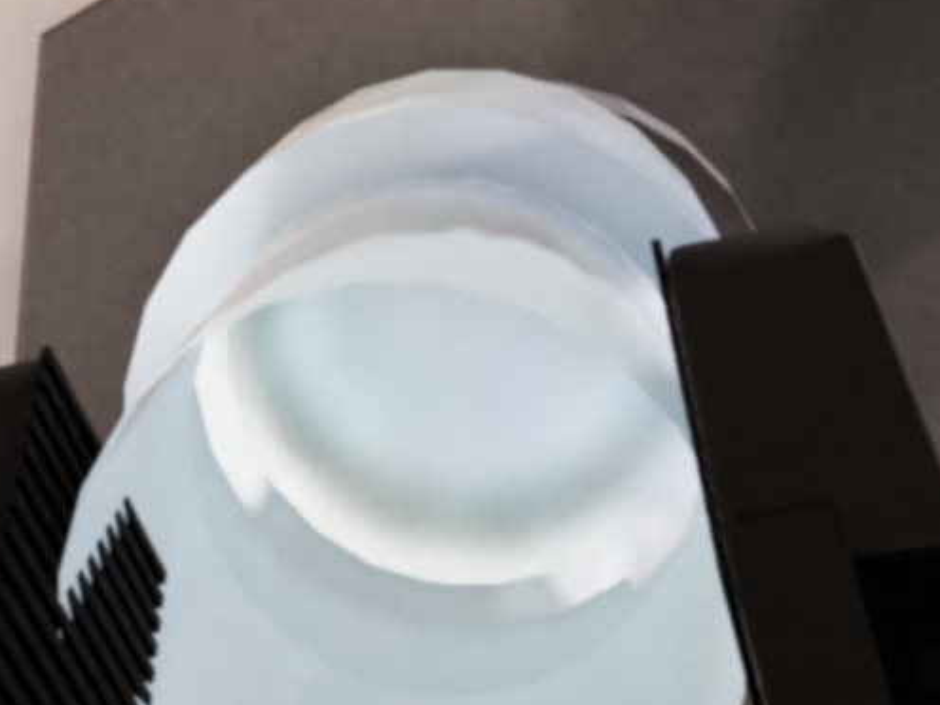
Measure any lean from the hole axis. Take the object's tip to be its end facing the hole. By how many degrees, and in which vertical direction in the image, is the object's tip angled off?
16° up
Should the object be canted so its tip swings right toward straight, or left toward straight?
Right
